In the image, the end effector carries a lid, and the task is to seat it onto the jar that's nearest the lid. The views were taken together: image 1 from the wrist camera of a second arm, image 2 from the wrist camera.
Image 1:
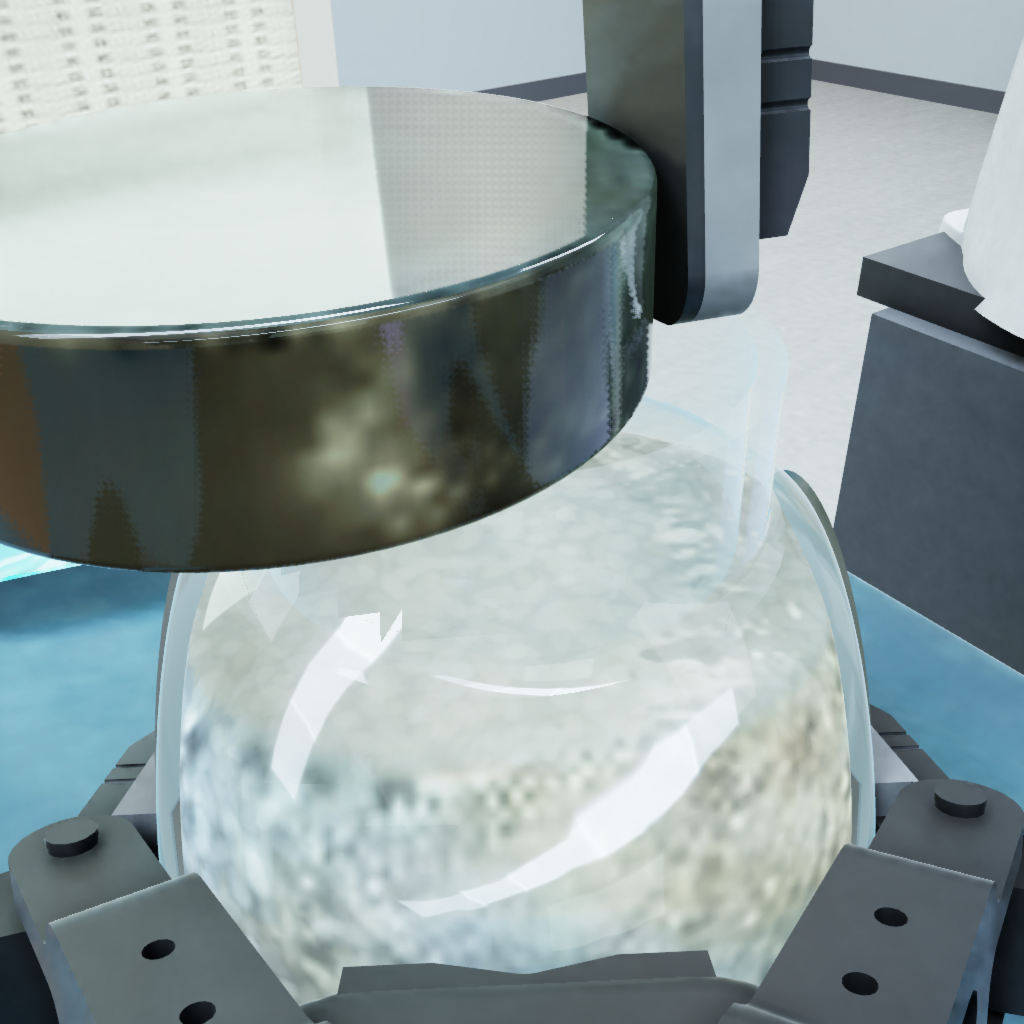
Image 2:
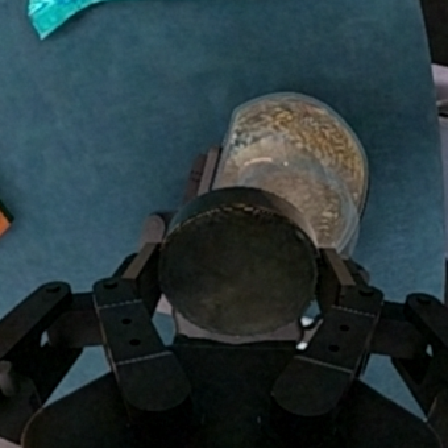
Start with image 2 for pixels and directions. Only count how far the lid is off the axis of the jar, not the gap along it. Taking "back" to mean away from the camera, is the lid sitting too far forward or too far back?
too far back
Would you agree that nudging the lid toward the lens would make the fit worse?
No
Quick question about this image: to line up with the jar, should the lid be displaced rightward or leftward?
It should be displaced rightward.
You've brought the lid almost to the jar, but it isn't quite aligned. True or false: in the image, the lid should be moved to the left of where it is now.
False
